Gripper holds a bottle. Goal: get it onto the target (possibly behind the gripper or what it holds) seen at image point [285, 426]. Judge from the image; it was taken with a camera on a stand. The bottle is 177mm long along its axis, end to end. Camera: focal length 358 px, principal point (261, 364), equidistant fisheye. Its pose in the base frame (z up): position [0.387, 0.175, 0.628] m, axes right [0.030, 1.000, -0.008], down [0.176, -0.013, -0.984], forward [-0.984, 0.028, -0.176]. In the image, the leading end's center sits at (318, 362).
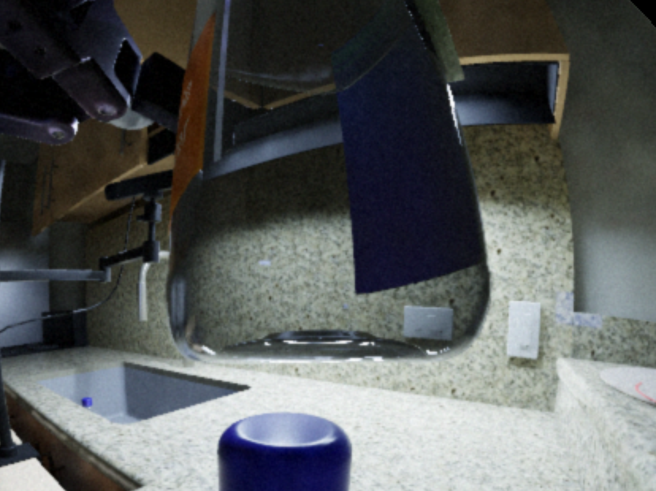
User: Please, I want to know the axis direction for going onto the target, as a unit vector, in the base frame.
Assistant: [0.00, 0.00, -1.00]

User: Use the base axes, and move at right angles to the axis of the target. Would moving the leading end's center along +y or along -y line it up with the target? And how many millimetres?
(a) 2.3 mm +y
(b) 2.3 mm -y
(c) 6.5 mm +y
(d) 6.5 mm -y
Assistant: d

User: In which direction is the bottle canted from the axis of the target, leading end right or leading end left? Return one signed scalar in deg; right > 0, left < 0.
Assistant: 1

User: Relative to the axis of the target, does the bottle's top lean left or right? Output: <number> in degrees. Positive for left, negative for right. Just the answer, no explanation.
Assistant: 1

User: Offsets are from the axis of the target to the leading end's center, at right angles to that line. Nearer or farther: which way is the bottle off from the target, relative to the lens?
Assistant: Nearer

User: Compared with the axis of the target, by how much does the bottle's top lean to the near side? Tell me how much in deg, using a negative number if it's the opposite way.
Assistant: -9

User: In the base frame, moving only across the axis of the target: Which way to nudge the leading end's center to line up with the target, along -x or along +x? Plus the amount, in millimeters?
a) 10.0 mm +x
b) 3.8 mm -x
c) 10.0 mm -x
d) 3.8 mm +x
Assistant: b

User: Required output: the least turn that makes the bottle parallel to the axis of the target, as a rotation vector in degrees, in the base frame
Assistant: [0, 10, 0]

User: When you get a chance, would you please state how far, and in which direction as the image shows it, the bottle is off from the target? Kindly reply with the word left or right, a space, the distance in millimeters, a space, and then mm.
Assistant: right 7.0 mm

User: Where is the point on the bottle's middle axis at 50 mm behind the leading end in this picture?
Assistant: (310, 147)

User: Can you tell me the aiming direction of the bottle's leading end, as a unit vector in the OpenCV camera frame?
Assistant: [0.01, 1.00, 0.01]

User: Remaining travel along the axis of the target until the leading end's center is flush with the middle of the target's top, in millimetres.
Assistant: 15.2 mm

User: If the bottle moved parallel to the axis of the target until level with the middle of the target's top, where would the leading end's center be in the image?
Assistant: (316, 432)

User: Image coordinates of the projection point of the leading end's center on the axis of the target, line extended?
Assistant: (285, 359)

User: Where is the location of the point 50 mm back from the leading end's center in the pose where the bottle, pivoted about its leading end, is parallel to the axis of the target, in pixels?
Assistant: (314, 130)

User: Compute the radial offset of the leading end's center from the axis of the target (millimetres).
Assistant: 7.5 mm

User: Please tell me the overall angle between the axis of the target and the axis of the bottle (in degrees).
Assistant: 10°
